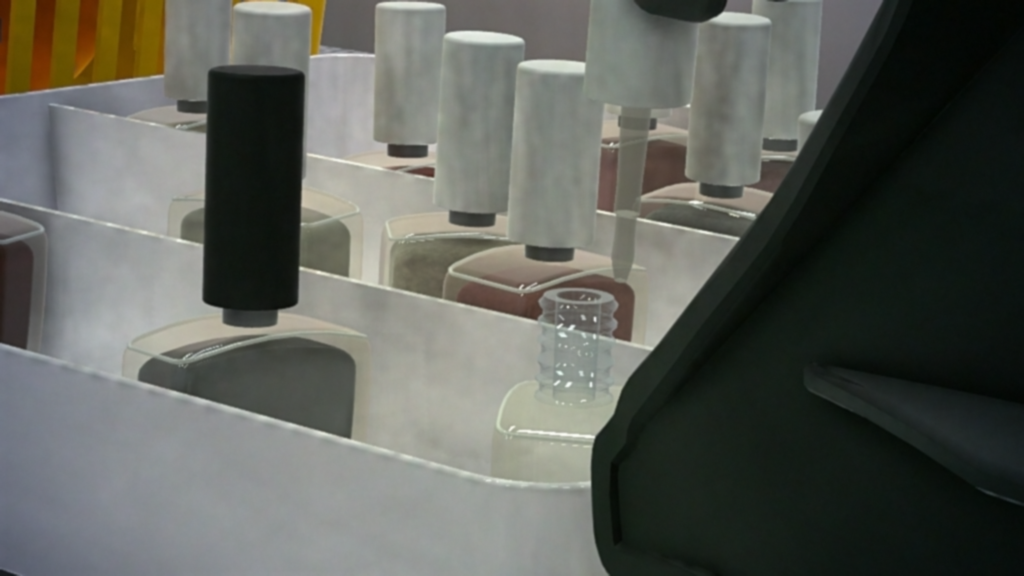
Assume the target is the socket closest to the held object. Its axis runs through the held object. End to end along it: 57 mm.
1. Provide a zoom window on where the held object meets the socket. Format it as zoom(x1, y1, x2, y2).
zoom(430, 50, 730, 350)
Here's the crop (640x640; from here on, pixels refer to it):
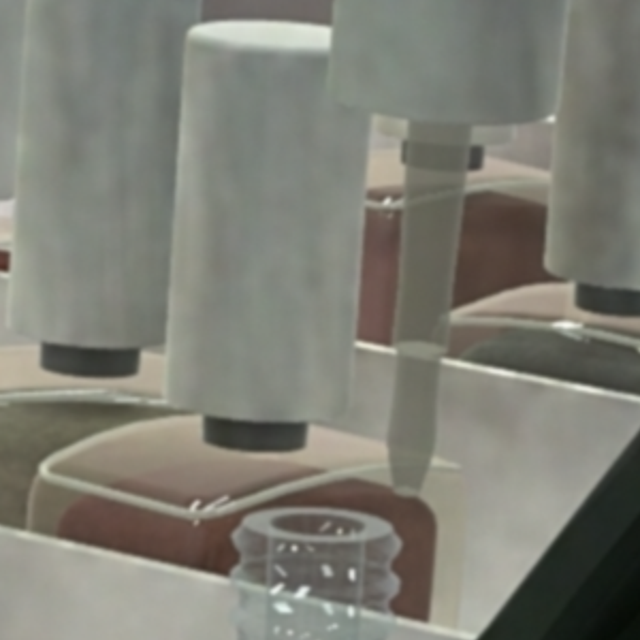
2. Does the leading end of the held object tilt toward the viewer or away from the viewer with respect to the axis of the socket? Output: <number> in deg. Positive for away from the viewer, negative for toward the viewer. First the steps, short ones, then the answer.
If it were straight, the held object would be seen about 77° from end-on
It's seen about 74° from end-on
Its upper end leans 77 - 74 = 3° toward the viewer, so its leading end points away from the viewer
=> +3
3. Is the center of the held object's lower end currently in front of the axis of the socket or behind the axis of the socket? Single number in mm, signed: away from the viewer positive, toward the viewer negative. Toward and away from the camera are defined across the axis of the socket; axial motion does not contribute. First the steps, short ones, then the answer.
Leading end at [406, 491], socket at [317, 524]
Gap along the axis ≈ 3.0 mm
Pushed straight in, it lands at [404, 535]
Its miss has a component of 5.6 px toward the viewer
Scale that way ≈ 3.38 px/mm
Offset = 5.6 / 3.38 = 1.7 mm
=> -1.7
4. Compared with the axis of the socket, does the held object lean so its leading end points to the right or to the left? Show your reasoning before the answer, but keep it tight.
Leading end at [406, 491]
30 mm back along its center line: [446, 55]
If it were straight, that would be at [430, 50]
The difference has a component of 16.4 px to the right
At about 15.14 px/mm, that's 16.4 / 15.14 = 1.1 mm
Its upper end leans asin(1.1 / 30) = 2° that way, so its leading end points to the left
=> left
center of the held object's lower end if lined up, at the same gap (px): [319, 481]
